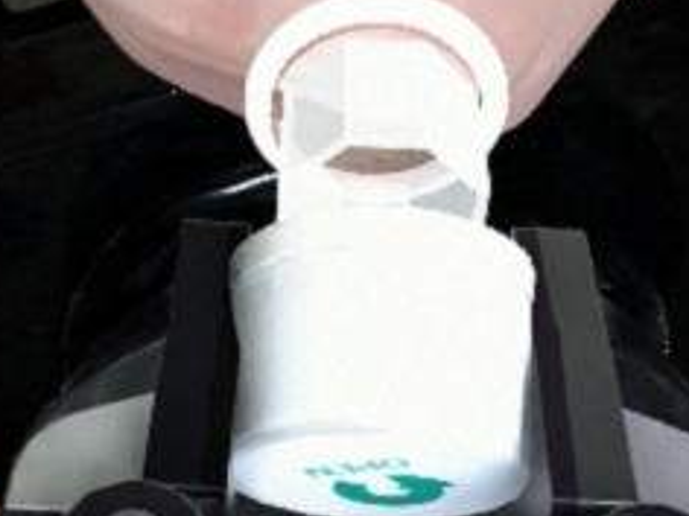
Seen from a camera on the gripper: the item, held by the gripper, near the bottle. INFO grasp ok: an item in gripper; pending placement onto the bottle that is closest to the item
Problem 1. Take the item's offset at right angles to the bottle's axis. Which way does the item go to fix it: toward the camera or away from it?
Away from the camera, 5 mm.

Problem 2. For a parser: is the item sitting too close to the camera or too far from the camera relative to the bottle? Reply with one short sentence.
It is too close to the camera.

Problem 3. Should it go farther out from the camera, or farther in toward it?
Farther out from the camera, 5 mm.

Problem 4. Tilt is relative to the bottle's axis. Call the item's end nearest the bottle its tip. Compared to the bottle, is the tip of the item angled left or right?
Right.

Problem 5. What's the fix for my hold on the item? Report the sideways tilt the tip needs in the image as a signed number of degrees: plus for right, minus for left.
-2°

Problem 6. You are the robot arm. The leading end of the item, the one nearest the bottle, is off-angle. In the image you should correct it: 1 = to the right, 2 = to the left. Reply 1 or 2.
2

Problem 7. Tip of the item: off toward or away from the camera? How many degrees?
Toward, 19°

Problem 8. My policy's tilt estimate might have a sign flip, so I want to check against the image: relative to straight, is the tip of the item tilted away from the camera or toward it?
The tip is tilted toward the camera.
